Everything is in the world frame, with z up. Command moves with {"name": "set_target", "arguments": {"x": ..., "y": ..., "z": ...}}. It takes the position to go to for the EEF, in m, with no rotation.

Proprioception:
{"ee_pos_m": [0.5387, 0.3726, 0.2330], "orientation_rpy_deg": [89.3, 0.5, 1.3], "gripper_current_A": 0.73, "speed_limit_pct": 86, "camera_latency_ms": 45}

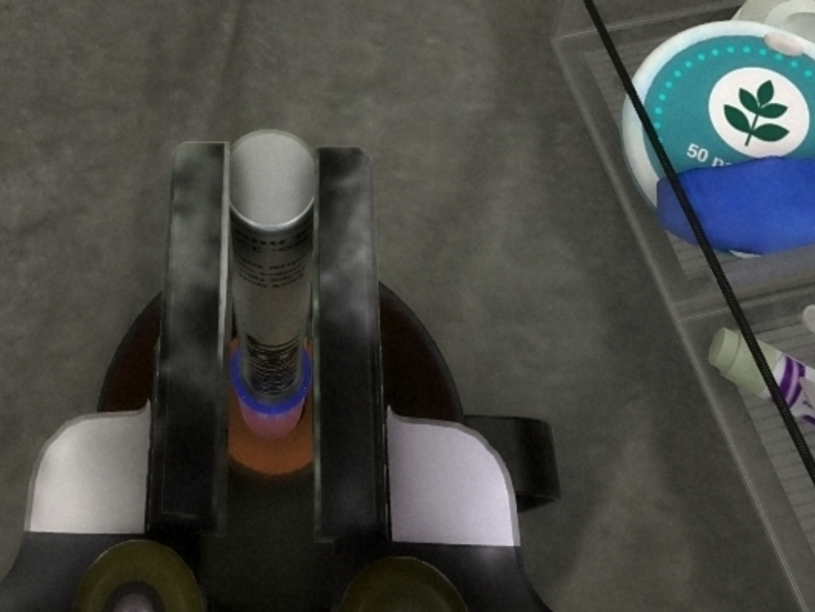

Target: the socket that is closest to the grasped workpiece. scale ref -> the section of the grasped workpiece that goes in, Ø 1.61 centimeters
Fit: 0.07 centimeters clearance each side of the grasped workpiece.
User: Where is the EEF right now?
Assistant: [0.5387, 0.3726, 0.2330]
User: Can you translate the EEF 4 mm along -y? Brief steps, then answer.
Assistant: Now at [0.5387, 0.3726, 0.2330]
Move by [0.0000, -0.0040, 0.0000]
x: 0.5387 + 0.0000 = 0.5387
y: 0.3726 - 0.0040 = 0.3686
z: 0.2330 + 0.0000 = 0.2330
Final answer: {"name": "set_target", "arguments": {"x": 0.5387, "y": 0.3686, "z": 0.2330}}
